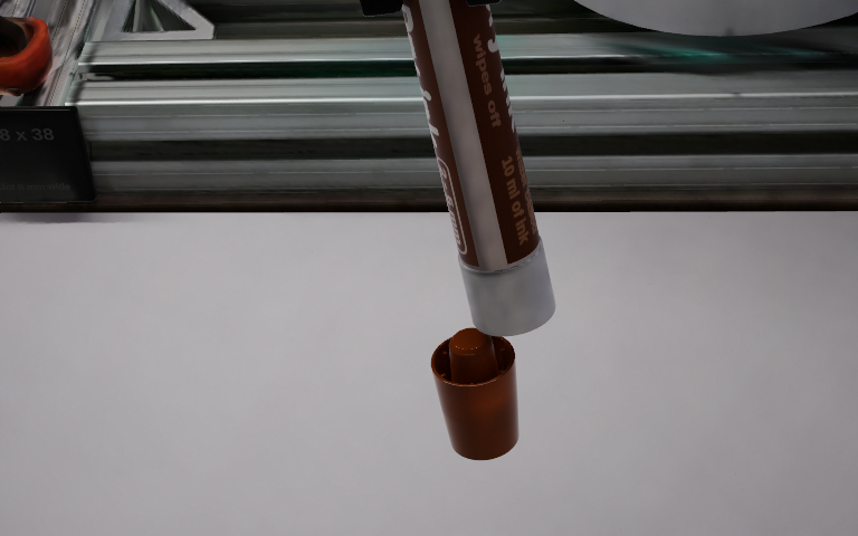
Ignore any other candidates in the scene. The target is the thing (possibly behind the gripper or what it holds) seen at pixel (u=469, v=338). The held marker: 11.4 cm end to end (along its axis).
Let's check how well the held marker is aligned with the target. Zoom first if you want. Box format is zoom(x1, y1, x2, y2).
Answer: zoom(390, 180, 620, 410)
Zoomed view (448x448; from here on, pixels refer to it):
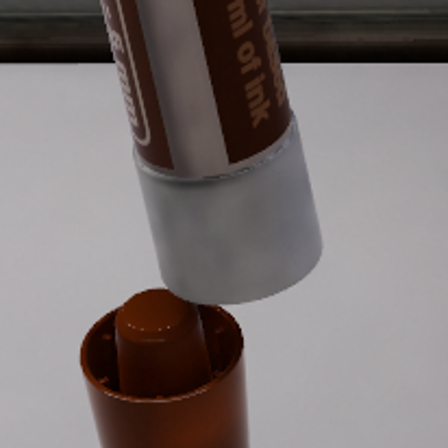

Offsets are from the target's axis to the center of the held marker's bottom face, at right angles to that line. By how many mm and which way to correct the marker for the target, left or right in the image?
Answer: 10.0 mm left

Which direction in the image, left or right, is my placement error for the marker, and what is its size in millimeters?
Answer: Right, 10.0 mm

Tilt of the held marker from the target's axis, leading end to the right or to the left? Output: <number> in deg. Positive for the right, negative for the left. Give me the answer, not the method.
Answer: 4

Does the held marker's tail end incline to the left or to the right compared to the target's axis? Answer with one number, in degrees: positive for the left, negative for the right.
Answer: 4

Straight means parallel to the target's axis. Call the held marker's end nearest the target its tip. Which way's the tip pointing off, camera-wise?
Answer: Toward the camera.

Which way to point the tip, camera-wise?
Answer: Away from the camera.
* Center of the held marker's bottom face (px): (242,261)
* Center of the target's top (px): (155,309)
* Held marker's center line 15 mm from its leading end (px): (216,144)
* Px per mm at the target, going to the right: 9.2
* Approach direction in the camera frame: [0.12, 0.77, 0.62]
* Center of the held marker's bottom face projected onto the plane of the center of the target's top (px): (245,284)
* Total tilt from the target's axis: 9 degrees
